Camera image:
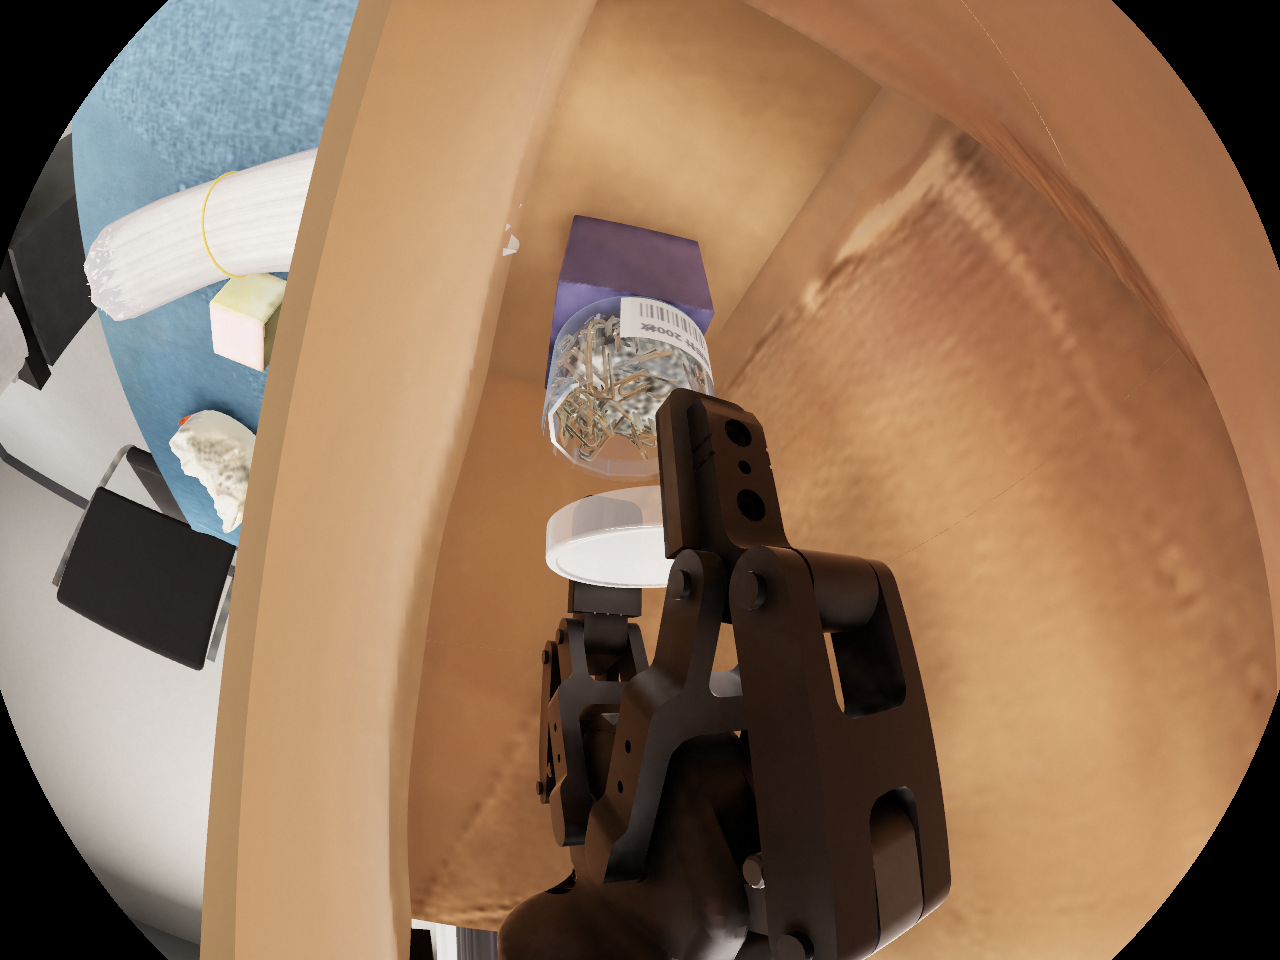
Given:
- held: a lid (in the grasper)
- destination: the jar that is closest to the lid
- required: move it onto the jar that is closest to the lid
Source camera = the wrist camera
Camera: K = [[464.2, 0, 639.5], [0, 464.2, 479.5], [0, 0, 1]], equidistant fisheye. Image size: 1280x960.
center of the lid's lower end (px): (656, 531)
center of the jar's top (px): (630, 430)
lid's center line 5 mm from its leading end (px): (657, 549)
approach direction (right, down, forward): [-0.01, -0.83, 0.56]
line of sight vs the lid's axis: 71°
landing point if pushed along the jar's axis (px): (653, 429)
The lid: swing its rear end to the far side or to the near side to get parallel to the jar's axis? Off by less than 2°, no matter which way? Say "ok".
near side
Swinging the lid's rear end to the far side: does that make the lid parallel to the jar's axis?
no
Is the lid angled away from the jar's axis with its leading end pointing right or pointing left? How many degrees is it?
1° left
